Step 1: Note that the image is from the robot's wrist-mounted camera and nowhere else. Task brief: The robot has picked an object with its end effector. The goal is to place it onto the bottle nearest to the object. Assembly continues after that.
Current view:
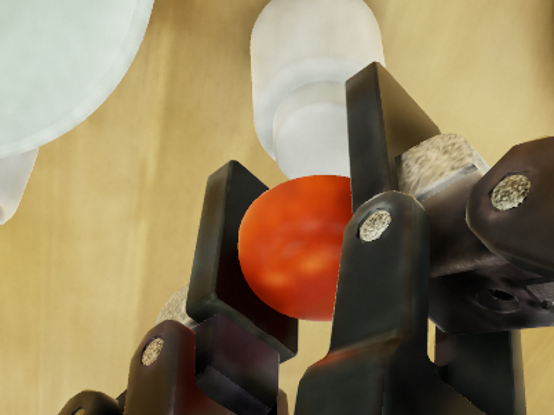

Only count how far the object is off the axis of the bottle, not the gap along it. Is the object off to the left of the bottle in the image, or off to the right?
It's off to the left.

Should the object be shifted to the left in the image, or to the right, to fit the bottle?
It should be shifted to the right.

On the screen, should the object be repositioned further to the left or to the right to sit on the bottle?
It should be repositioned further to the right.

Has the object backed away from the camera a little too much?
No

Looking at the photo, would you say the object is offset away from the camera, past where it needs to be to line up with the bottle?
No

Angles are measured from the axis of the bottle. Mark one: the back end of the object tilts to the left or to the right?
left

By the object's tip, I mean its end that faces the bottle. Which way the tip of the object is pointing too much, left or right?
It points too much to the right.

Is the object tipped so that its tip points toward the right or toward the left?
Its tip points toward the right.

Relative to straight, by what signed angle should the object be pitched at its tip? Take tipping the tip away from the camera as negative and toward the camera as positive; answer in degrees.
-5°
